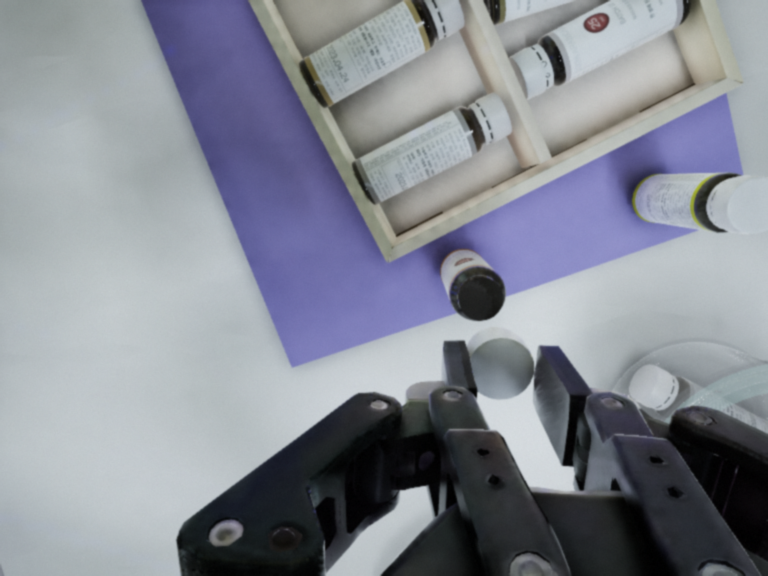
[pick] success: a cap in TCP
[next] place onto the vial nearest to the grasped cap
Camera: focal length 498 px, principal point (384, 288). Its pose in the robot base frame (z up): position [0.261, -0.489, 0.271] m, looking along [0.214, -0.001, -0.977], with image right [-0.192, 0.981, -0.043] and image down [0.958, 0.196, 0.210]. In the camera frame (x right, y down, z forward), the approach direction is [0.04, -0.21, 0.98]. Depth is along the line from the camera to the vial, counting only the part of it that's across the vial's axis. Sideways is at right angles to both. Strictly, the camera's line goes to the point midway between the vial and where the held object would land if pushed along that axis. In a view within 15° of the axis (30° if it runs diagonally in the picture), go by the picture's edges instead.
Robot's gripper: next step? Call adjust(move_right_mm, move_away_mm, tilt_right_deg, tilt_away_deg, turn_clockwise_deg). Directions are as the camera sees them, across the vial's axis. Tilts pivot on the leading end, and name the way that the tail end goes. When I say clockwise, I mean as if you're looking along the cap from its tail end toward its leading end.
adjust(5.9, -9.9, 1, 1, 0)
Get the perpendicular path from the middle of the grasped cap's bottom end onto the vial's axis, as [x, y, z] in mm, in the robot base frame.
[-11.3, -2.2, 0.0]
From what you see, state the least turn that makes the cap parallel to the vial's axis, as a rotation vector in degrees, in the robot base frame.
[-1, 0, 0]
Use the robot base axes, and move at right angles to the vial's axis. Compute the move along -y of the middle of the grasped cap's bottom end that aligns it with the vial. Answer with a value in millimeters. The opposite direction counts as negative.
2
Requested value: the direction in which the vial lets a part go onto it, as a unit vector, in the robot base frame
[0.00, 0.00, -1.00]
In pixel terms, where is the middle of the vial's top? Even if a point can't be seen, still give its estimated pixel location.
(481, 299)
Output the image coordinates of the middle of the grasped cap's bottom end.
(494, 355)
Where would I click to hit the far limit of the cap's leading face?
(508, 380)
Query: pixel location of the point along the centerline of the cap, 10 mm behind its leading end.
(499, 365)
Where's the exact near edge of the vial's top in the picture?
(470, 280)
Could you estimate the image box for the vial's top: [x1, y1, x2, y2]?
[458, 277, 503, 320]
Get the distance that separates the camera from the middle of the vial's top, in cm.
20.8 cm
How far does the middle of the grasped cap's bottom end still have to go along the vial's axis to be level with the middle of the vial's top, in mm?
35 mm
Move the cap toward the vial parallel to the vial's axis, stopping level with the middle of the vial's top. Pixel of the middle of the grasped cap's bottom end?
(479, 326)
